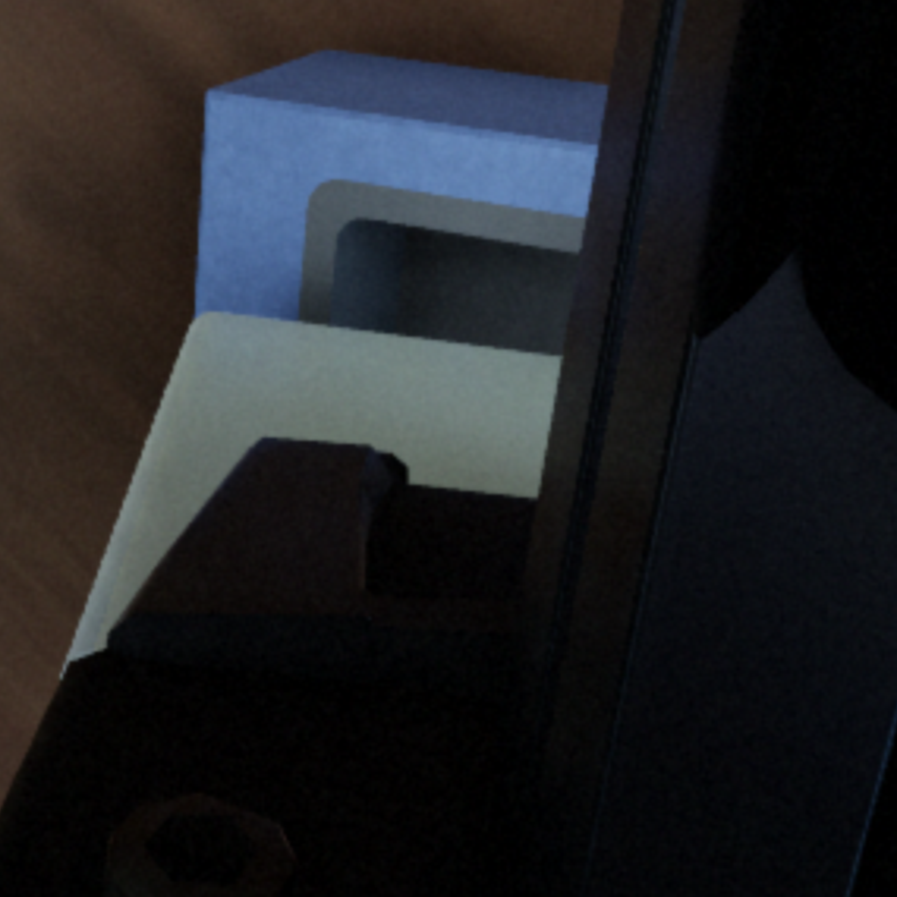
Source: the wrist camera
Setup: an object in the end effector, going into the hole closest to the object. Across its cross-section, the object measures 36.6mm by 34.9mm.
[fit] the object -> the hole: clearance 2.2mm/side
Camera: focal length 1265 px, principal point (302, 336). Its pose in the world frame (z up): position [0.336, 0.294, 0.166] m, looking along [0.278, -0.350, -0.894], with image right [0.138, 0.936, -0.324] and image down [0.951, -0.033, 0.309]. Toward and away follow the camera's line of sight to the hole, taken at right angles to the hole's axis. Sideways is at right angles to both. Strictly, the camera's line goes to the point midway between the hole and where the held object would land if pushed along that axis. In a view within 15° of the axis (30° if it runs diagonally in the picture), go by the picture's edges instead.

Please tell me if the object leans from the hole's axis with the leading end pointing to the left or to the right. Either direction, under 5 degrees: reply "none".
Left
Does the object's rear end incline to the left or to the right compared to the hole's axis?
Right
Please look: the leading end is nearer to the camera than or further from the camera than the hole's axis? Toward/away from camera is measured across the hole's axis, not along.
Further
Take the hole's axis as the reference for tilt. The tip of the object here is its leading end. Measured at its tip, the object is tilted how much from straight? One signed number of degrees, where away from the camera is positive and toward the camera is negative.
+9.7°
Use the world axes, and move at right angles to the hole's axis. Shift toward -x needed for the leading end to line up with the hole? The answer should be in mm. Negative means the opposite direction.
+3.1
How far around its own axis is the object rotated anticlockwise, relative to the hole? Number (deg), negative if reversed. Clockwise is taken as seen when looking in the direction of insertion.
-0.9
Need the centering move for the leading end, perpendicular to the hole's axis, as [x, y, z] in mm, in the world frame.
[-3.1, 14.1, 0.0]
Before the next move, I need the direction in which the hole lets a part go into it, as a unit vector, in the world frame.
[0.00, 0.00, -1.00]
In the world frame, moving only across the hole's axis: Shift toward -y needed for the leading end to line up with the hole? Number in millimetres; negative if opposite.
-14.1
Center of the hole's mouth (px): (525, 467)
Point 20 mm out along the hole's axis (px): (481, 572)
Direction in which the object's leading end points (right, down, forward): [0.08, -0.25, 0.96]
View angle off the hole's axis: 25.7 degrees
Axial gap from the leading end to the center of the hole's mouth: 5.7 mm
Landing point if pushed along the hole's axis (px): (380, 496)
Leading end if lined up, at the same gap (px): (514, 493)
